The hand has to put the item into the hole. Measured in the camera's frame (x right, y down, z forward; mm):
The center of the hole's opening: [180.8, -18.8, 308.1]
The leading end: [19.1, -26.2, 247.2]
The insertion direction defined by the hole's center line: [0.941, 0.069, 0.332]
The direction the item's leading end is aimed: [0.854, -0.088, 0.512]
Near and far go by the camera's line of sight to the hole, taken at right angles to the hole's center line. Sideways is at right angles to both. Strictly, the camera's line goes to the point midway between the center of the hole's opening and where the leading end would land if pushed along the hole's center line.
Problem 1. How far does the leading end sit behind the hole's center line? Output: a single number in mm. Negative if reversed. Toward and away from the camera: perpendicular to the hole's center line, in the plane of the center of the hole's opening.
-4
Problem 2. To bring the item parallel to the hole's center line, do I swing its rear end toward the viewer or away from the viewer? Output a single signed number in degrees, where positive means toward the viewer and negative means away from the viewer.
-13
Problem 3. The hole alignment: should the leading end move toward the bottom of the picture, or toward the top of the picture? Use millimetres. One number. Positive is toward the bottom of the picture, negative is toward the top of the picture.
-4
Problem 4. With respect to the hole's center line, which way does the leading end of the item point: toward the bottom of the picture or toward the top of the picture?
Up
